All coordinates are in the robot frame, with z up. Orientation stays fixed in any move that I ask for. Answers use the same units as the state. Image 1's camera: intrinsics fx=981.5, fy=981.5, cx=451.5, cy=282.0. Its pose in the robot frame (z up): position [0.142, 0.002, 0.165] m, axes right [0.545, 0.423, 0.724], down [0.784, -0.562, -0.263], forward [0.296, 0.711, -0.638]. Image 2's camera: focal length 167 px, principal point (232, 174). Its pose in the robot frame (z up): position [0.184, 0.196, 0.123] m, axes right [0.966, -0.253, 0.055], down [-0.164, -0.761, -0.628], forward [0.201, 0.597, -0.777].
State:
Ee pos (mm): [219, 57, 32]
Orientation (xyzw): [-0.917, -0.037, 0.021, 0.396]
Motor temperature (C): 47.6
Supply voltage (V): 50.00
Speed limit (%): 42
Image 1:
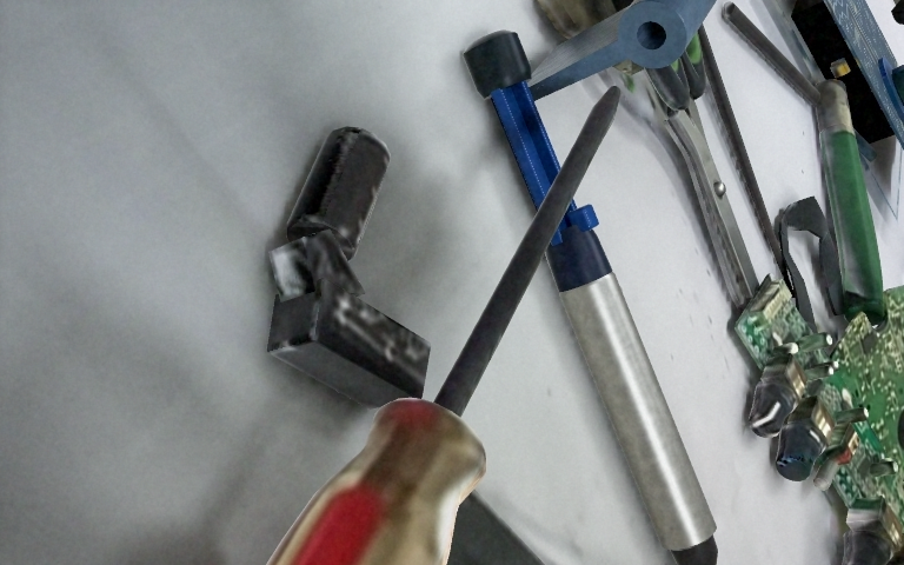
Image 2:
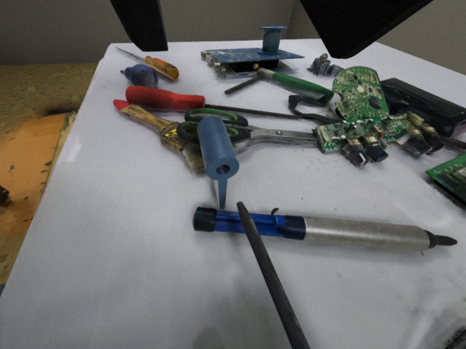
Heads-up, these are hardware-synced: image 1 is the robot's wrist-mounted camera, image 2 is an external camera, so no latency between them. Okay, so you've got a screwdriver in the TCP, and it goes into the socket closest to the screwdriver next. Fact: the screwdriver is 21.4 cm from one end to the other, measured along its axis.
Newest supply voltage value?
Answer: 50.00 V
